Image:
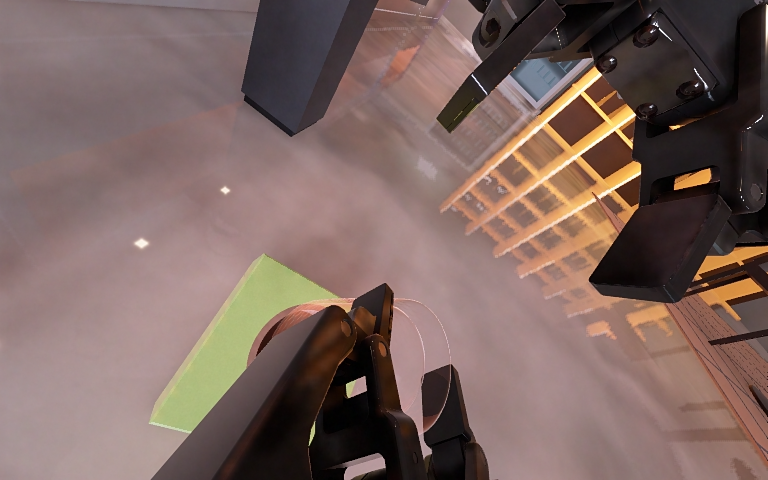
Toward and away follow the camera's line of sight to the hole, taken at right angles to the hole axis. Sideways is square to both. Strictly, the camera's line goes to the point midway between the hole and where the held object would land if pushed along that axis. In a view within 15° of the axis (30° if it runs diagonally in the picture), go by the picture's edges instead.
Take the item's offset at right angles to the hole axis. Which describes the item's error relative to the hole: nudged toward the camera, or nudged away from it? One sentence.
It's nudged toward the camera.
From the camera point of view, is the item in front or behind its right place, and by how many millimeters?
In front, 5.2 mm
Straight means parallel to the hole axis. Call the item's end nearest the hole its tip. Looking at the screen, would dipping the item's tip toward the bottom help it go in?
No
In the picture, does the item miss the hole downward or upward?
It misses upward in the picture.
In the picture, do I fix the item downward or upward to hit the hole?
Fix it downward in the picture.
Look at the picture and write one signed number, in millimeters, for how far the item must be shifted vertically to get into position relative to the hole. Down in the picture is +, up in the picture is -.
+6.3 mm
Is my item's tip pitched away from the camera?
No.
